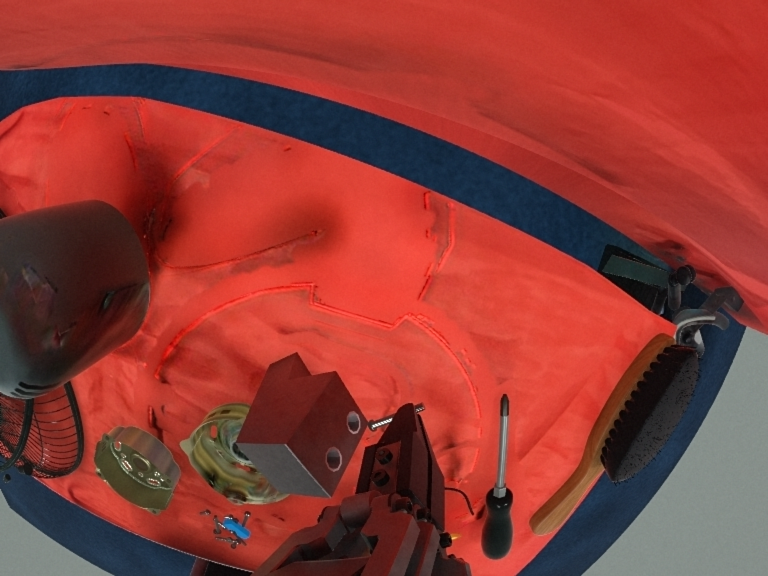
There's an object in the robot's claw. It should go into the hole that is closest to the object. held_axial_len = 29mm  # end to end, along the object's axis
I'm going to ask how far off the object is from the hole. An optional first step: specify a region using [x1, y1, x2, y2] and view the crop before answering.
[310, 370, 410, 470]
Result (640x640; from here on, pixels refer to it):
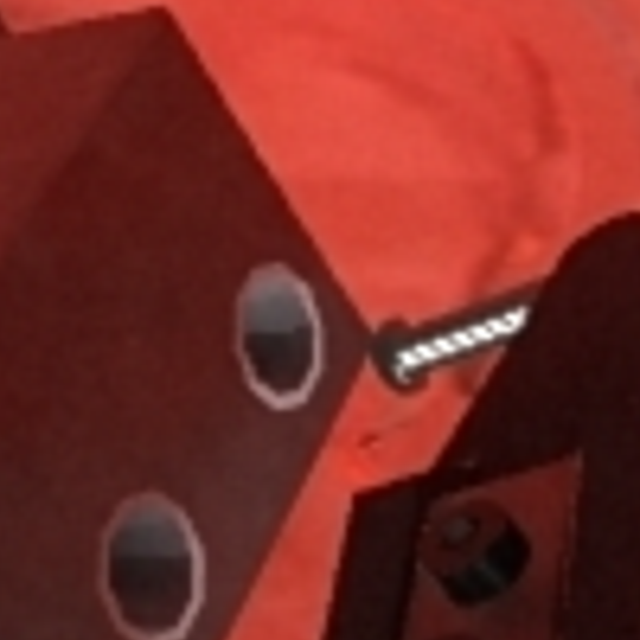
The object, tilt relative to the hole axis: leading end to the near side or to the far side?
near side
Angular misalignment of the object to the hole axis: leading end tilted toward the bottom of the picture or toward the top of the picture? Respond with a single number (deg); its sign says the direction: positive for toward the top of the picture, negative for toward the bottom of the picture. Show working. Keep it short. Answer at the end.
Leading end at [381, 363]
10 mm back along its center line: [498, 320]
If it were straight, that would be at [495, 351]
The difference has a component of 30.8 px toward the top of the picture
At about 13.27 px/mm, that's 30.8 / 13.27 = 2.3 mm
Its tail end leans asin(2.3 / 10) = 13° that way, so its leading end points toward the bottom of the picture
Answer: -13
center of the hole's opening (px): [279, 336]
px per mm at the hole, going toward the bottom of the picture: 12.6
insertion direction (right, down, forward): [-0.85, 0.29, 0.43]
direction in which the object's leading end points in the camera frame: [-0.88, 0.44, 0.19]
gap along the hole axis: 9.1 mm
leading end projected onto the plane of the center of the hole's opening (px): [283, 372]
